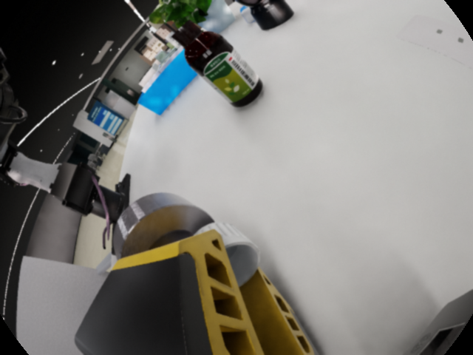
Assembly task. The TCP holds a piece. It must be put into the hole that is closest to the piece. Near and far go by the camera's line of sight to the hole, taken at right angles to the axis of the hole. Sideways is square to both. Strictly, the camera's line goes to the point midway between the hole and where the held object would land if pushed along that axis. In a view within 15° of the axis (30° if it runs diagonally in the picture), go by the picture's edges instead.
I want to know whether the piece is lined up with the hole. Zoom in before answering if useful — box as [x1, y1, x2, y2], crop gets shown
[130, 140, 300, 310]
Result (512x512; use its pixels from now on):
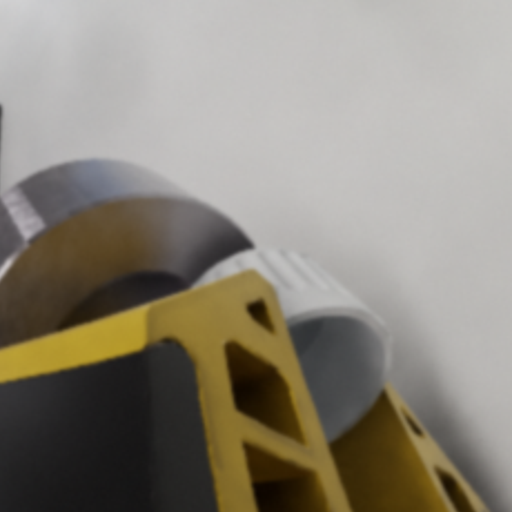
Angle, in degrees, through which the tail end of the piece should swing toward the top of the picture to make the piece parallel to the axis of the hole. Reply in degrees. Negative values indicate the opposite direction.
12.7
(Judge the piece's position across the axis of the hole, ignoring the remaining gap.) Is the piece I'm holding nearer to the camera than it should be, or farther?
It's farther than it should be.
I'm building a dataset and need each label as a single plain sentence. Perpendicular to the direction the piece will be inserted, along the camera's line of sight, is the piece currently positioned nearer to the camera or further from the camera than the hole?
It is positioned further from the camera.
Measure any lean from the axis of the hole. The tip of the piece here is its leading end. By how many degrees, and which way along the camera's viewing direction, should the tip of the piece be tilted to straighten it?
5.4° toward the camera
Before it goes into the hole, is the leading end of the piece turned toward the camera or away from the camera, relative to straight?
away
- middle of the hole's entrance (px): (137, 355)
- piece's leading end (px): (254, 318)
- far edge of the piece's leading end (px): (293, 360)
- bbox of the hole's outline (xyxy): [47, 270, 216, 429]
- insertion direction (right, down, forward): [-0.66, -0.18, 0.73]
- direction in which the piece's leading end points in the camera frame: [-0.47, -0.25, 0.85]
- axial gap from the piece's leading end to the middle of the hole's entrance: 4.1 mm
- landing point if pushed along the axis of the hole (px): (240, 308)
